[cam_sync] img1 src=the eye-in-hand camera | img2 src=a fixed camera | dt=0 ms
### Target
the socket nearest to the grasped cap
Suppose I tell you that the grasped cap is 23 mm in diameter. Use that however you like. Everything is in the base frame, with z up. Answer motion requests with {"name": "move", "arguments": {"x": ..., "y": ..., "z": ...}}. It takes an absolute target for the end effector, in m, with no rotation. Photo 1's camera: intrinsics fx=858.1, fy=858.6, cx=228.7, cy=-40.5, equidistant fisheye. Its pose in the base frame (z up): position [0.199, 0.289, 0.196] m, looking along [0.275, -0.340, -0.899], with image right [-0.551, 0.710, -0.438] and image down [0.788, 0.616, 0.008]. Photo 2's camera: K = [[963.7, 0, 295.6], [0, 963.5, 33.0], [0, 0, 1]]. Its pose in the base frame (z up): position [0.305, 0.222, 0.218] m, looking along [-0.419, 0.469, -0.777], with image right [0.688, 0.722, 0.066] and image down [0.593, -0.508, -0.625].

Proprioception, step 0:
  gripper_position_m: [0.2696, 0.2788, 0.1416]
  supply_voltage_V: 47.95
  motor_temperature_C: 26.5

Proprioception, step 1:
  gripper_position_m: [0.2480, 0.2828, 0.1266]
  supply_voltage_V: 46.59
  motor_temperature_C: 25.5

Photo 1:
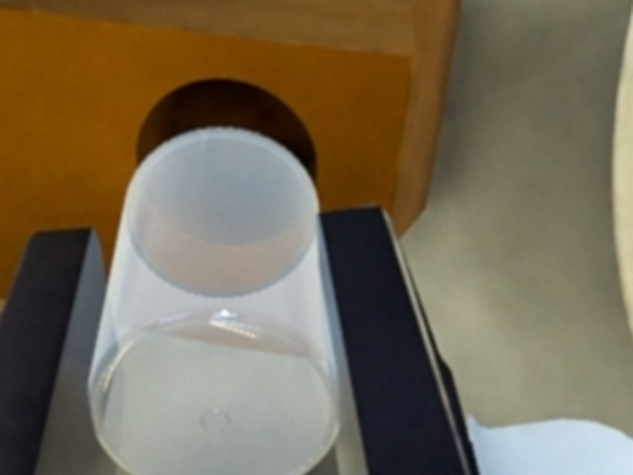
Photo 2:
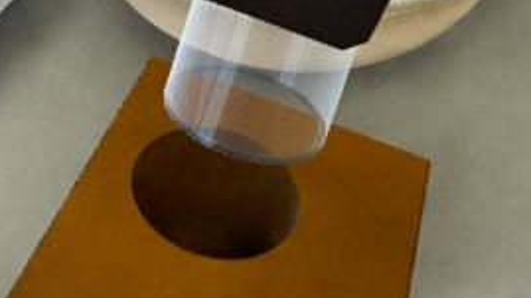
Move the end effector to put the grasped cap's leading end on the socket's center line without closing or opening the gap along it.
{"name": "move", "arguments": {"x": 0.2491, "y": 0.2807, "z": 0.1273}}
